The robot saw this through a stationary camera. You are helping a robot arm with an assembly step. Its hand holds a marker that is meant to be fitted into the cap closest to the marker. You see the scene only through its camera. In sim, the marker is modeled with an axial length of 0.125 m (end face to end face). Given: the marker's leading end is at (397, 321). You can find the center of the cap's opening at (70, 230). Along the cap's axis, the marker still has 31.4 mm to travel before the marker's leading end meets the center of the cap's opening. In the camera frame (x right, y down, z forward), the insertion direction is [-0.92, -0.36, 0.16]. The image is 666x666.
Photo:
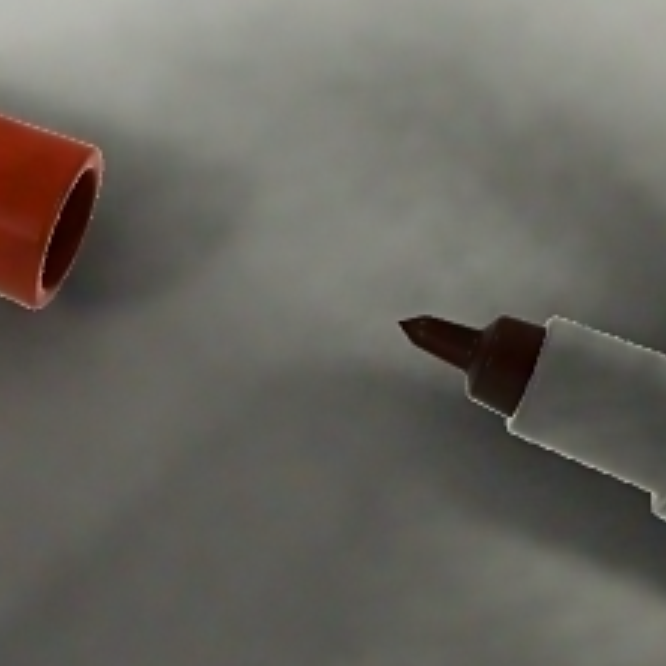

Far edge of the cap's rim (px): (82, 234)
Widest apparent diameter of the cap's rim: 127 px
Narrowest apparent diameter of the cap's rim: 27 px
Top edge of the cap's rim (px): (93, 170)
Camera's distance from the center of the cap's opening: 14.3 cm
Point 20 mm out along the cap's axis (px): (268, 306)
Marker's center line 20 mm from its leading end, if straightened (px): (616, 405)
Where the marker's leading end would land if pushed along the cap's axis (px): (74, 198)

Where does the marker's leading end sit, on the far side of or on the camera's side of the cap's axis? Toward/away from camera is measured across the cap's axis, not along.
Camera's side

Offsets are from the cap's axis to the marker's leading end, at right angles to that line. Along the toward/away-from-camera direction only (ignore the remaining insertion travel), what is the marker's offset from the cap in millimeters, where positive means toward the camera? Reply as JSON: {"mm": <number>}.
{"mm": 3.4}
